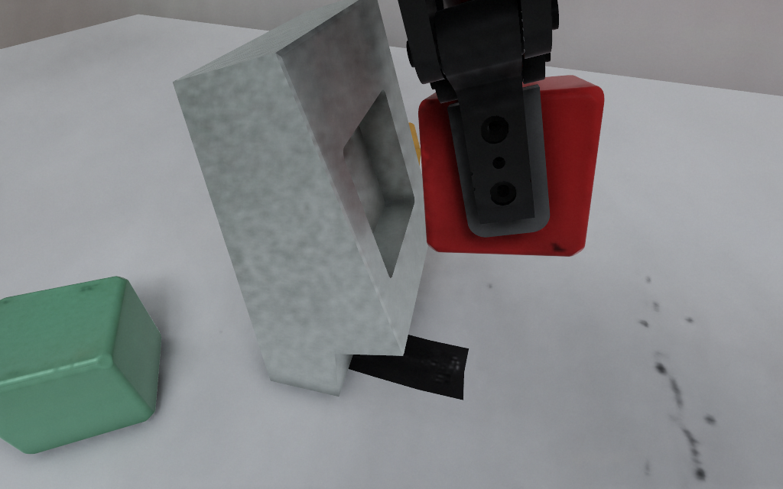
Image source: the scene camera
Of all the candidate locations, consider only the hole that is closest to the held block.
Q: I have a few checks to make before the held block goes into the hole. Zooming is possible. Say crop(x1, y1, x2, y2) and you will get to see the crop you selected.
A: crop(250, 0, 620, 370)
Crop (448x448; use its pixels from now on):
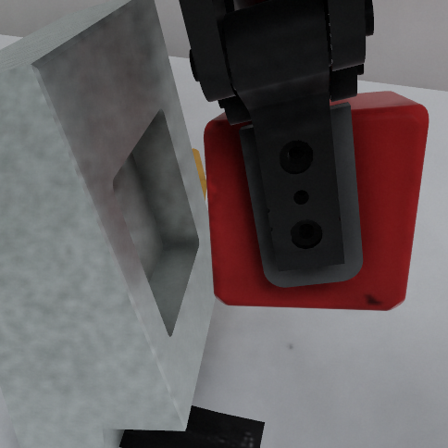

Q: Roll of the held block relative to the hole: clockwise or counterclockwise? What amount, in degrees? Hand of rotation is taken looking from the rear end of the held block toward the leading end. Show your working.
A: Across its leading end, its midline runs from (218, 112) to (226, 272)
Matched to the hole, that would run from (215, 117) to (229, 263)
So it's rolled about 14° clockwise
=> Clockwise, 14°

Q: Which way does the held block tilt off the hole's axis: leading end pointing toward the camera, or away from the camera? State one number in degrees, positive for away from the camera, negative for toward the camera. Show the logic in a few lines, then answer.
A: If it were straight, the held block would be seen about 78° from end-on
It's seen about 80° from end-on
Its rear end leans 80 - 78 = 2° away from the camera, so its leading end points toward the camera
=> -2

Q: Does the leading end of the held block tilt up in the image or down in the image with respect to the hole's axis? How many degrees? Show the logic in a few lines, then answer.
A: Leading end at (223, 198)
30 mm back along its center line: (330, 195)
If it were straight, that would be at (330, 182)
The difference has a component of 12.1 px down in the image
At about 3.72 px/mm, that's 12.1 / 3.72 = 3.3 mm
Its rear end leans asin(3.3 / 30) = 6° that way, so its leading end points up in the image
=> Up, 6°

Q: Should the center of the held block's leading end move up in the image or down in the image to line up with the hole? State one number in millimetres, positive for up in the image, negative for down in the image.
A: -4.0

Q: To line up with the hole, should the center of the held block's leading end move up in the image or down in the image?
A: Down
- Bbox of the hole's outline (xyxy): [110, 105, 200, 340]
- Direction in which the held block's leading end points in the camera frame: [-0.96, -0.03, 0.28]
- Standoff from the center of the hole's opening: 18.5 mm
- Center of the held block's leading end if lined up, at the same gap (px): (224, 212)
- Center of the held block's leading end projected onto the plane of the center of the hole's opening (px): (164, 206)
